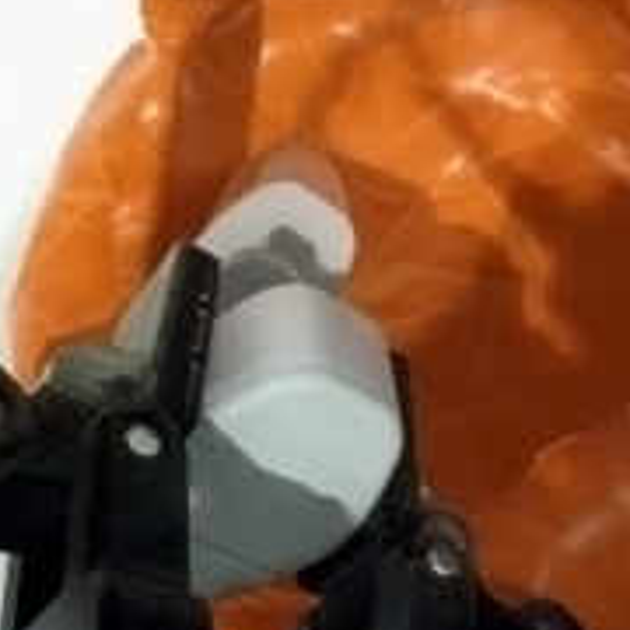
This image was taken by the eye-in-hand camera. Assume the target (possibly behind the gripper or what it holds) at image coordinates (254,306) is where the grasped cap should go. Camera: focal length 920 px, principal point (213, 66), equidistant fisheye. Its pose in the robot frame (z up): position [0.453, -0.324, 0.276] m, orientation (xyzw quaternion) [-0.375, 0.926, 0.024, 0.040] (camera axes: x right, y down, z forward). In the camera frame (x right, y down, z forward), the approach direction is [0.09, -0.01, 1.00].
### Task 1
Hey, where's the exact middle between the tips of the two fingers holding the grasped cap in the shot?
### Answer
(264, 338)
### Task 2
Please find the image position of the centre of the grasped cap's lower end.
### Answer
(255, 405)
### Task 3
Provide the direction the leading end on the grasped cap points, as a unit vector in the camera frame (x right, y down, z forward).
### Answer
[0.05, -0.32, 0.94]
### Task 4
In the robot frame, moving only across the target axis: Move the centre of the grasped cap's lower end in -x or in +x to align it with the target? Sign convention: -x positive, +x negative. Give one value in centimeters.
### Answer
-0.53
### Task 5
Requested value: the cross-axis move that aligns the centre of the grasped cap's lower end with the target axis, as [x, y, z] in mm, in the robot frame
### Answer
[5.3, -2.5, 0.0]
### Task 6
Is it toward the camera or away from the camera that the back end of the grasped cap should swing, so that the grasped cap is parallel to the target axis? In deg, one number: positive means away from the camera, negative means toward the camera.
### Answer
-18
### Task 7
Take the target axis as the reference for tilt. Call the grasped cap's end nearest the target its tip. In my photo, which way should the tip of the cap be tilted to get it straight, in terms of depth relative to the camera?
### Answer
Away from the camera
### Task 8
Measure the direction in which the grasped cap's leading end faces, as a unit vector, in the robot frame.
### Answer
[0.25, -0.19, -0.95]
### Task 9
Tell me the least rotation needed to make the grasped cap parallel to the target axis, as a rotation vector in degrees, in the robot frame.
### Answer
[11, 14, 0]
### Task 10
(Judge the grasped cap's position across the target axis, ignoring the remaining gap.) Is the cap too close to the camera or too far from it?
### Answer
Too far
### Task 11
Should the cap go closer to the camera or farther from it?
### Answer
Closer
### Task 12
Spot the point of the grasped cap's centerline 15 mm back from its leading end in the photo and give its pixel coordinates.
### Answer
(254, 474)
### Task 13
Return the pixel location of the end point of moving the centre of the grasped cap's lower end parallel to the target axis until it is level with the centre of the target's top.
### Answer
(264, 333)
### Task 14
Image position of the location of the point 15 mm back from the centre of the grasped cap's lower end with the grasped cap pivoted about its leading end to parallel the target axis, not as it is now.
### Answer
(249, 446)
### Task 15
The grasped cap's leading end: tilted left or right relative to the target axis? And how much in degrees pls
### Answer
5° left
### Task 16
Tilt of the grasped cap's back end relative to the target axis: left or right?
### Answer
right
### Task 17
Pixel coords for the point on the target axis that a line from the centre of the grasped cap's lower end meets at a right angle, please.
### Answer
(241, 371)
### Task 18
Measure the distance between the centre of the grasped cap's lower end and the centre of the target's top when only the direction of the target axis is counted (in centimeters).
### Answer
3.68
